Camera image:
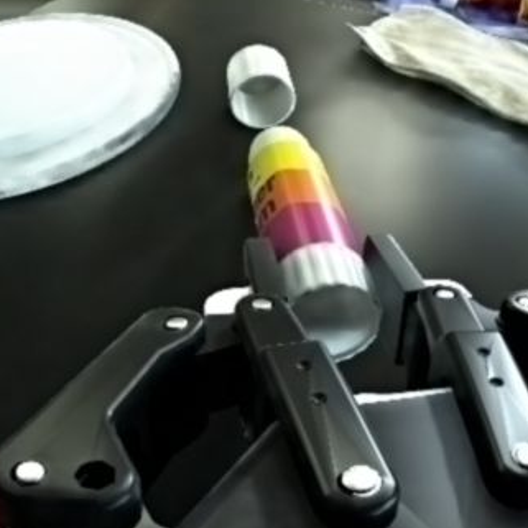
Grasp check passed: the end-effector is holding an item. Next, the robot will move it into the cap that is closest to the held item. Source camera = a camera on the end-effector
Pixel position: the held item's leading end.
(278, 151)
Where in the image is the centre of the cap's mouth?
(262, 101)
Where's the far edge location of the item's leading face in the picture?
(283, 176)
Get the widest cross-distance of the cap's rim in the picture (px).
61 px
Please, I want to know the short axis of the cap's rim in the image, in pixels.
51 px
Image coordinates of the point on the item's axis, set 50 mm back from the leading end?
(297, 214)
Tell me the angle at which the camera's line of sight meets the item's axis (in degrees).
27°
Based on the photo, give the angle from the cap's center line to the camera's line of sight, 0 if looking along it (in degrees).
32°
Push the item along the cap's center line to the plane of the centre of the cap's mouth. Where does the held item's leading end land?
(269, 106)
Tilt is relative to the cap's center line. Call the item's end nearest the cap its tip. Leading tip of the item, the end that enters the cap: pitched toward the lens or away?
Away
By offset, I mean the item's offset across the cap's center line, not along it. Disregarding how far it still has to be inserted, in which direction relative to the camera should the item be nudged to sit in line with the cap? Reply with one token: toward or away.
toward
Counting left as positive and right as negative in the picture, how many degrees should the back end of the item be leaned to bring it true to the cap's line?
3°
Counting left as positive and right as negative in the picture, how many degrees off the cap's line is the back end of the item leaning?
-3°
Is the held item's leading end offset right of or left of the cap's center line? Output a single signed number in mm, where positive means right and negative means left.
2
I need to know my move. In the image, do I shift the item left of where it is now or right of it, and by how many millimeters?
Left of it, 2 mm
